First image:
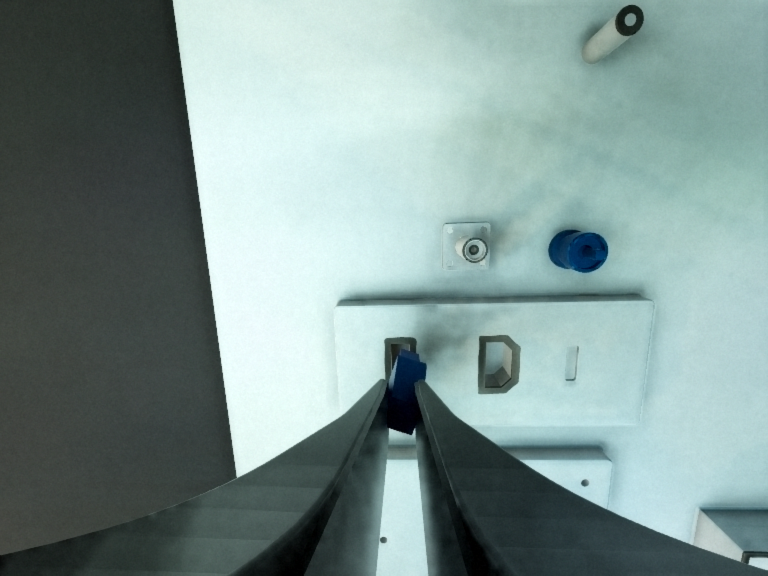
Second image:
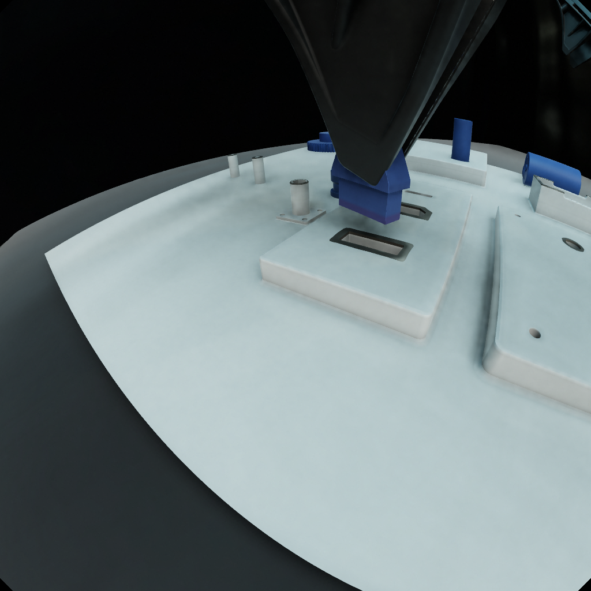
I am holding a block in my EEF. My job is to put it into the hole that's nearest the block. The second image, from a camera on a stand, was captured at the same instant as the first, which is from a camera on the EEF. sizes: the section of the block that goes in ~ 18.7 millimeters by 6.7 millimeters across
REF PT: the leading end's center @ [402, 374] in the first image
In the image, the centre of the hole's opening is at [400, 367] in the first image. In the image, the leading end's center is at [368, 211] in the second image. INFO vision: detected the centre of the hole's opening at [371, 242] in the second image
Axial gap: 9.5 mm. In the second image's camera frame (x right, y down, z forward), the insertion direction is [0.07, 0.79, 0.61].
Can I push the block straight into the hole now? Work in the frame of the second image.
Not yet. Roll the block 19° counterclockwise, as seen from its back end. Move the block 1.6 mm right and 1.1 mm towards the camera. Then push it straight in.
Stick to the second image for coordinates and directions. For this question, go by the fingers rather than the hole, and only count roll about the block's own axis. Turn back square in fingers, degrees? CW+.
-19°
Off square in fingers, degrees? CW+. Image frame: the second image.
+19°
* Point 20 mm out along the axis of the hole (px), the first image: [401, 393]
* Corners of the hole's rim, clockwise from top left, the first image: [390, 343], [410, 343], [410, 390], [391, 390]
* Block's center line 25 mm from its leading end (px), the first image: [401, 415]
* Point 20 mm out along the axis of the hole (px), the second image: [374, 178]
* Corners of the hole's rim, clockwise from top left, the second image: [338, 239], [348, 231], [404, 245], [397, 255]
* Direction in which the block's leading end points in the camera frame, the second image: [0.06, 0.78, 0.62]
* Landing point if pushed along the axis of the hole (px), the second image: [366, 240]
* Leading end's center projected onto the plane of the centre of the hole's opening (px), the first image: [401, 363]
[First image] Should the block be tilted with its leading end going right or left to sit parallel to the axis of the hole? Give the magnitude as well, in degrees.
Left, 1°
